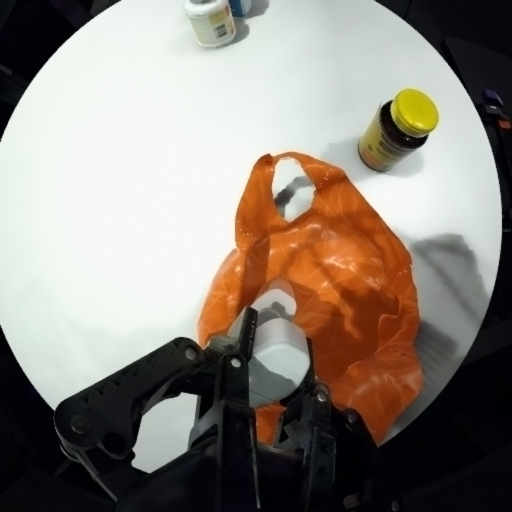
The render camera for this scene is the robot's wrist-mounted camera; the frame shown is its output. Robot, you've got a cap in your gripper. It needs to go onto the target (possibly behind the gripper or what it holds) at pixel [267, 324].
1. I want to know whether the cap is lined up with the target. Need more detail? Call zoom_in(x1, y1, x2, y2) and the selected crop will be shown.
zoom_in(200, 280, 350, 430)
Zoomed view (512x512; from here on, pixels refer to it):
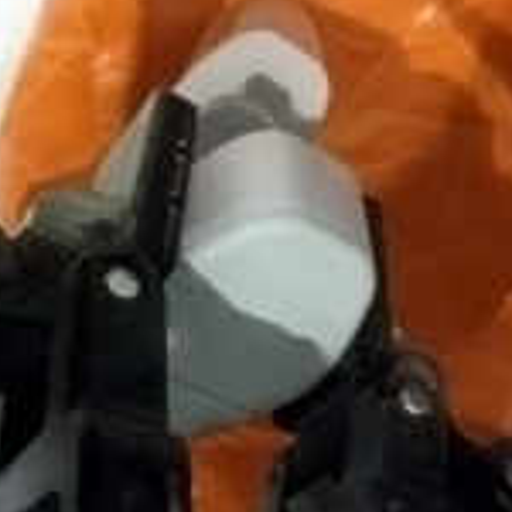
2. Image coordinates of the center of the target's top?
(230, 151)
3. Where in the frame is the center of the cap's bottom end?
(231, 249)
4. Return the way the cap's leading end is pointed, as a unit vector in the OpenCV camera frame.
[0.05, -0.32, 0.94]
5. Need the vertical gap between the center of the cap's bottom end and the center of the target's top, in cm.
3.68 cm
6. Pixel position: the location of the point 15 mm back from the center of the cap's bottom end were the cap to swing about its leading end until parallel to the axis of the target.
(226, 288)
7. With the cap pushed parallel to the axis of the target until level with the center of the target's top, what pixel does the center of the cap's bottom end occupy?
(240, 178)
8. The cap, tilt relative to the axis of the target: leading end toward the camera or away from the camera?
Toward
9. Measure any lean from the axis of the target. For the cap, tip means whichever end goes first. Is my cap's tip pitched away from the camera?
No.
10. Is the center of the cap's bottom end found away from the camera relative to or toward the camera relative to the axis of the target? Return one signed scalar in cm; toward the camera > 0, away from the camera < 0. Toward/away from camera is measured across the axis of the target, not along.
-0.52
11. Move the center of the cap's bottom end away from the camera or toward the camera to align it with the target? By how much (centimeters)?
Toward, 0.52 cm
